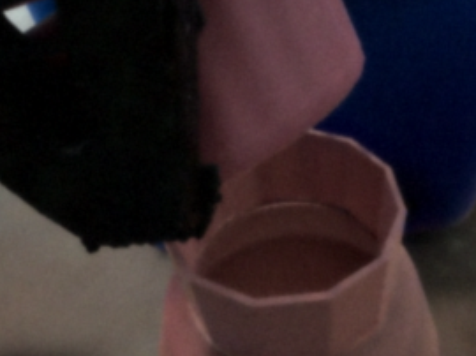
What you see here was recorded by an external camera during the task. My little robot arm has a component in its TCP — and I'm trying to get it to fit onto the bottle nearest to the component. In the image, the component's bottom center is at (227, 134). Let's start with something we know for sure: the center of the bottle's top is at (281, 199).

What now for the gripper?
Swing the component's top 20 deg to the right and 22 deg toward the viewer, pivoting on its bottom. Move the component 0.0081 m to the right and 0.0024 m toward the viewer. Then slide it straight on.
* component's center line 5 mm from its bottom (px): (213, 110)
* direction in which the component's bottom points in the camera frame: [0.45, 0.82, 0.37]
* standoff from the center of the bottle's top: 0.0158 m
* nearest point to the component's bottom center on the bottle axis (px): (275, 136)
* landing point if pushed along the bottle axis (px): (240, 197)
